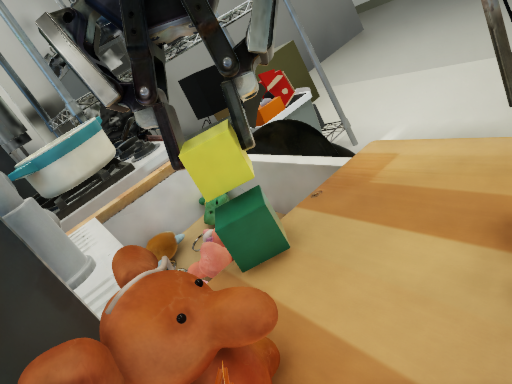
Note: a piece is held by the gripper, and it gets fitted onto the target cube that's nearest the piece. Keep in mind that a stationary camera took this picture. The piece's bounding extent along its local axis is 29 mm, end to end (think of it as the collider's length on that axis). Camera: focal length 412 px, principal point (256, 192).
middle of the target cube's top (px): (237, 206)
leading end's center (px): (230, 181)
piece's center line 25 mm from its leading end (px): (208, 143)
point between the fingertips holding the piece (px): (216, 160)
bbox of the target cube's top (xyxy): [214, 183, 265, 231]
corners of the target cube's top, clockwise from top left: (214, 208), (259, 183), (265, 203), (214, 231)
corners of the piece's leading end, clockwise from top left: (209, 184), (251, 162), (255, 177), (206, 203)
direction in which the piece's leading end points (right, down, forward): [0.46, 0.82, 0.34]
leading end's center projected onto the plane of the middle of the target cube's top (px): (237, 193)
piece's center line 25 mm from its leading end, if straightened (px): (207, 144)
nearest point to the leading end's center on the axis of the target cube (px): (230, 193)

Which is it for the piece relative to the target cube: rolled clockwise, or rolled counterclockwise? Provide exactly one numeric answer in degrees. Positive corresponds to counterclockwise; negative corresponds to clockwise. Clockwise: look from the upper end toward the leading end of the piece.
-1

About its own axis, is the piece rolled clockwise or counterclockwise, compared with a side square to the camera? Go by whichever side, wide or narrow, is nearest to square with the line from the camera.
clockwise

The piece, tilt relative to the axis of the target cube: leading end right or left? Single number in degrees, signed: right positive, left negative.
-1

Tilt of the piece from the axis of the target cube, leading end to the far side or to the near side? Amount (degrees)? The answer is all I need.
near side, 1°

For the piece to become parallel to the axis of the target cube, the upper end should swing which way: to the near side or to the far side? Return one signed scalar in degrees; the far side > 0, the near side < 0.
-1

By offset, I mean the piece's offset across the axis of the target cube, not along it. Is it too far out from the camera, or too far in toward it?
Too far out from the camera, 17.1 mm.

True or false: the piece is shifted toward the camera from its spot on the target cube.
False
